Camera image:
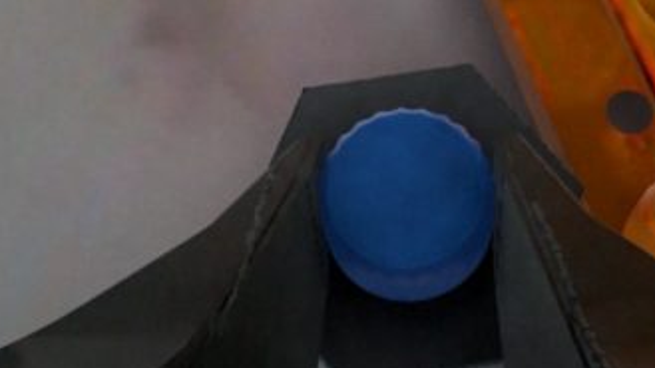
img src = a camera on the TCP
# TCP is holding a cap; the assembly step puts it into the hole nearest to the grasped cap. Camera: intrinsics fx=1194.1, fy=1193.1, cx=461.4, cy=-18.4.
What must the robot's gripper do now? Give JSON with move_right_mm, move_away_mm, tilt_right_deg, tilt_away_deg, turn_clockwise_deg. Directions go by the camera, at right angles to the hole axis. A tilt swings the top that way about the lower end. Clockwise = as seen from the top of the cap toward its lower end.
{"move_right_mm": 0.4, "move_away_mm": 0.8, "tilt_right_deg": 3, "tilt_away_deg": 2, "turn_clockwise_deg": 0}

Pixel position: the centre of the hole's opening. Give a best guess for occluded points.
(412, 215)

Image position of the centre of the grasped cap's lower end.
(409, 215)

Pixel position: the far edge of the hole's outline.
(420, 133)

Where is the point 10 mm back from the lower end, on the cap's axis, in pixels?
(406, 194)

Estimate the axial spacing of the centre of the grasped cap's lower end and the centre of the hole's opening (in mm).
3

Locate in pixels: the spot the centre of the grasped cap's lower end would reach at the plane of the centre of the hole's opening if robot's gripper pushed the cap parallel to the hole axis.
(408, 221)

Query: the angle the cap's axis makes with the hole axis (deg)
4
